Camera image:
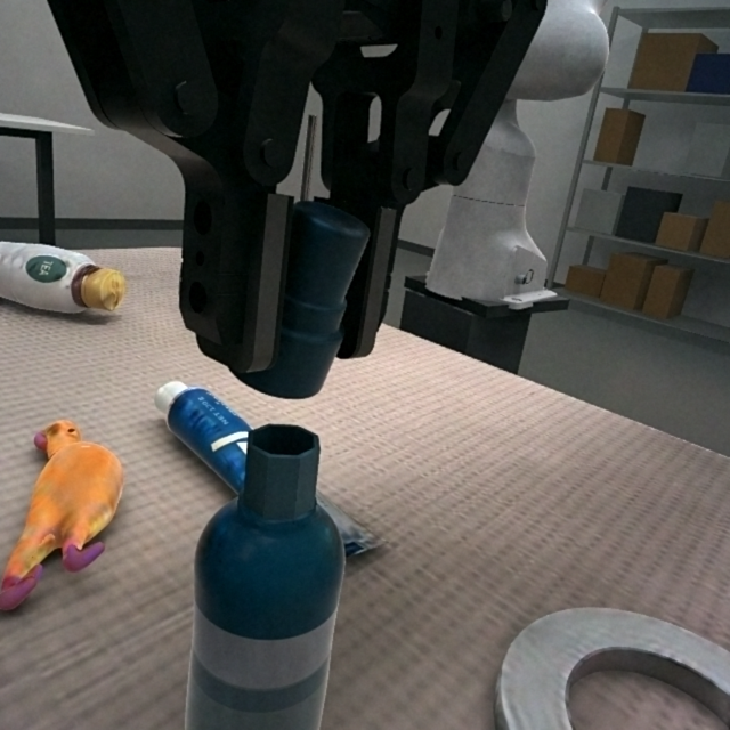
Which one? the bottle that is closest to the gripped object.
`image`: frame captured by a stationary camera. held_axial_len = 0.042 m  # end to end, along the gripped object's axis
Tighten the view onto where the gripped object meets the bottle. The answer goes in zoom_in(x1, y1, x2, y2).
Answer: zoom_in(90, 160, 470, 540)
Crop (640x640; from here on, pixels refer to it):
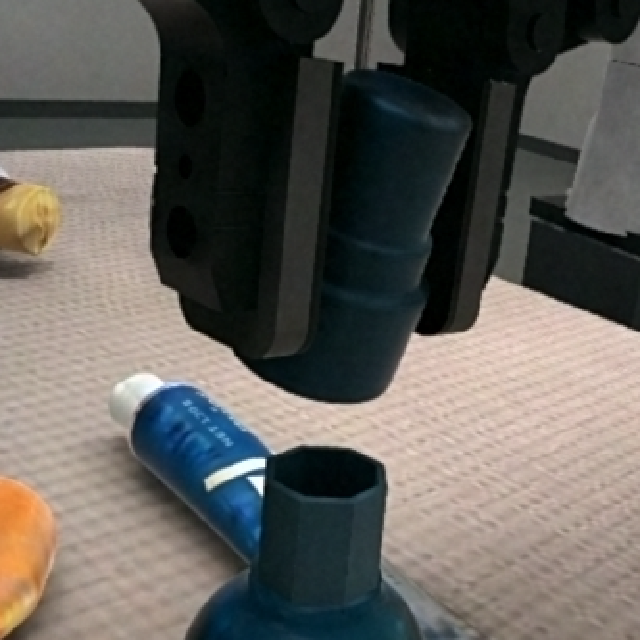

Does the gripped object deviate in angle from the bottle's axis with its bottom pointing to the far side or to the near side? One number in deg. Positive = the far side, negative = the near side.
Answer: 10

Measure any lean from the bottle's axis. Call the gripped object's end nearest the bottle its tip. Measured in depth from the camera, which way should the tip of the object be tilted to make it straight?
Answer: Toward the camera

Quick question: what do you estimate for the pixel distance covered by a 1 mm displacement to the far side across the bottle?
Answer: 3.1

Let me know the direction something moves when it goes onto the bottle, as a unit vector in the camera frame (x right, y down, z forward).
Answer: [-0.14, 0.93, 0.33]

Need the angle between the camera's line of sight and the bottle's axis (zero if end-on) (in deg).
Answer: 63°

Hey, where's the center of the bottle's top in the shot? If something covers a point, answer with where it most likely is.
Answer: (326, 472)

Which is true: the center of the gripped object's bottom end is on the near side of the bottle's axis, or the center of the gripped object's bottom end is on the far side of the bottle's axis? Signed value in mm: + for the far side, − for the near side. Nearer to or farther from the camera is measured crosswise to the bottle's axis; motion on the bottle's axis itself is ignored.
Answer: 6

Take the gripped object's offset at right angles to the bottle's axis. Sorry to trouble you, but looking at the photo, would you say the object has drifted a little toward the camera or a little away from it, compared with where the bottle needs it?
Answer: away

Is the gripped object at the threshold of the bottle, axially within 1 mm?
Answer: no

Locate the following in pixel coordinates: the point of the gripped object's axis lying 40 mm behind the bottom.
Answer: (397, 104)

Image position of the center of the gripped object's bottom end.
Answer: (310, 357)

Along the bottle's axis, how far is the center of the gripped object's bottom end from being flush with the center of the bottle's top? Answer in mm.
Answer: 15 mm

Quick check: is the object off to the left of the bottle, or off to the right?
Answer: It's off to the left.

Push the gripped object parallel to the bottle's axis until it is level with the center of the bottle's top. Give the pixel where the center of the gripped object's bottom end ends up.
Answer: (301, 451)

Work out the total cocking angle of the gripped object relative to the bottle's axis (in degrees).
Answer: 15°
